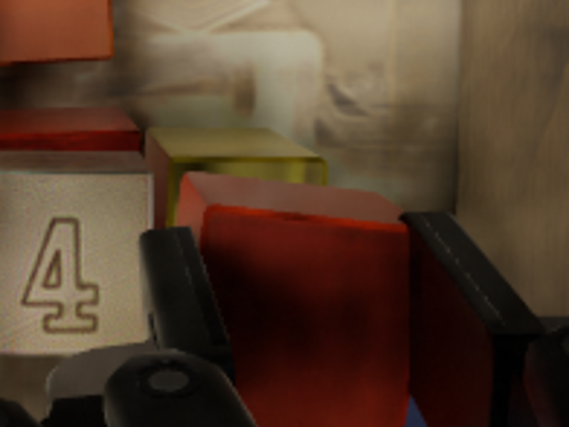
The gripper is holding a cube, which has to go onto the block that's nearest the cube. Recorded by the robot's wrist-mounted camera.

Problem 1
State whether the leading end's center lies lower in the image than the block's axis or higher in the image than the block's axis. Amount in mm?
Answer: 2 mm higher

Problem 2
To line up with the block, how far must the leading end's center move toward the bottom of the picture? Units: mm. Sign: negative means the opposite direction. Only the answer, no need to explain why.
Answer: 2

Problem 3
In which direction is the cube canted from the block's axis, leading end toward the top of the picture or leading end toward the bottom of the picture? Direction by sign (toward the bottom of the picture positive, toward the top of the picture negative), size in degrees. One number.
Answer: -2

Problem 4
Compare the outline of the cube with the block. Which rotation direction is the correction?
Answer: Counterclockwise

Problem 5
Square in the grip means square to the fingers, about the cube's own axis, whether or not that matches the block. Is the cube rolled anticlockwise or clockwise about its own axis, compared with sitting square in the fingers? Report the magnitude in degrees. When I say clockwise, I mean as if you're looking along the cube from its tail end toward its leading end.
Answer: 10° clockwise
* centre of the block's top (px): [246, 236]
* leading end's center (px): [268, 278]
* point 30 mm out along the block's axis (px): [275, 269]
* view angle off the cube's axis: 17°
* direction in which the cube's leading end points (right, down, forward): [-0.01, -0.16, 0.99]
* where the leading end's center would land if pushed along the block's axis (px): [226, 227]
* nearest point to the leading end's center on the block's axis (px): [292, 289]
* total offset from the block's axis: 4 mm
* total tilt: 2°
